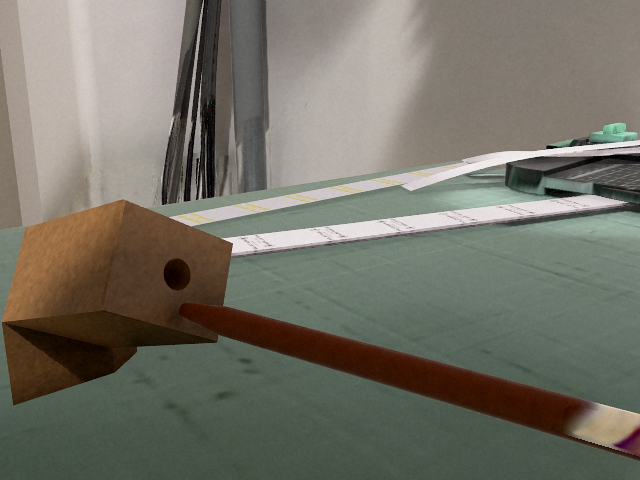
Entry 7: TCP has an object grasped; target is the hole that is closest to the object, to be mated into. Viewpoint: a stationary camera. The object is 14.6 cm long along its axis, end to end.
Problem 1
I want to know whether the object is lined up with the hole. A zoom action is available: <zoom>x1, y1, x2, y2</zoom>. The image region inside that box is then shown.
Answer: <zoom>130, 200, 300, 370</zoom>
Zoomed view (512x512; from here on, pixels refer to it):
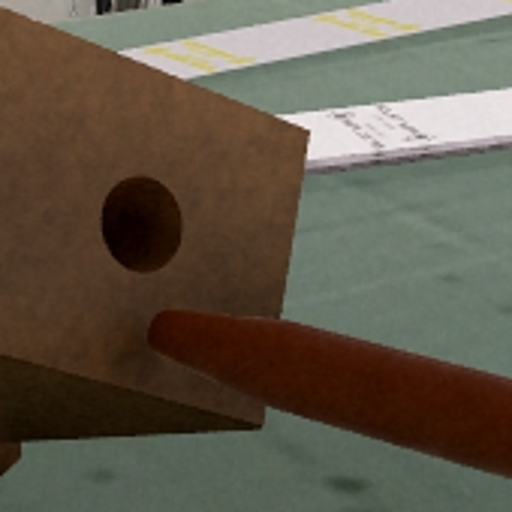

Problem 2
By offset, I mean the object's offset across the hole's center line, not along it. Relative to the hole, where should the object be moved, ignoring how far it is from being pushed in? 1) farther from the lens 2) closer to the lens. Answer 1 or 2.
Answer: 1

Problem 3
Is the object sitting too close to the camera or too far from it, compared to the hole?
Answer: Too close

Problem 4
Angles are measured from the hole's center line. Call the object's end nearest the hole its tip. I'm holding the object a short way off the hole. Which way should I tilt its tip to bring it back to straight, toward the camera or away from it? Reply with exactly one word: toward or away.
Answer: away

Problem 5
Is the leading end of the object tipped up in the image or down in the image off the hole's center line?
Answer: up

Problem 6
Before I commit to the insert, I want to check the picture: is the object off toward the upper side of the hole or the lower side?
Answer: It's off toward the lower side in the picture.

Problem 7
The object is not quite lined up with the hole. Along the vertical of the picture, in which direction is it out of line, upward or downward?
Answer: Downward

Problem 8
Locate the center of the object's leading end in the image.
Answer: [164, 331]

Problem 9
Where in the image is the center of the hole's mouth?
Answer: [142, 224]

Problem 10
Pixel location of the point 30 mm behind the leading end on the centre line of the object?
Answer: [471, 415]

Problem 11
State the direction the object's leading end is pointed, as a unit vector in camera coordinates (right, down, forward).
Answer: [-0.81, -0.14, 0.57]

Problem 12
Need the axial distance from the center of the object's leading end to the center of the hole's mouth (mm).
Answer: 2.3 mm

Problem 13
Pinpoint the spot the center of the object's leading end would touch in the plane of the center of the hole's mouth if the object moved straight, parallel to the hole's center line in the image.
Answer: [146, 333]
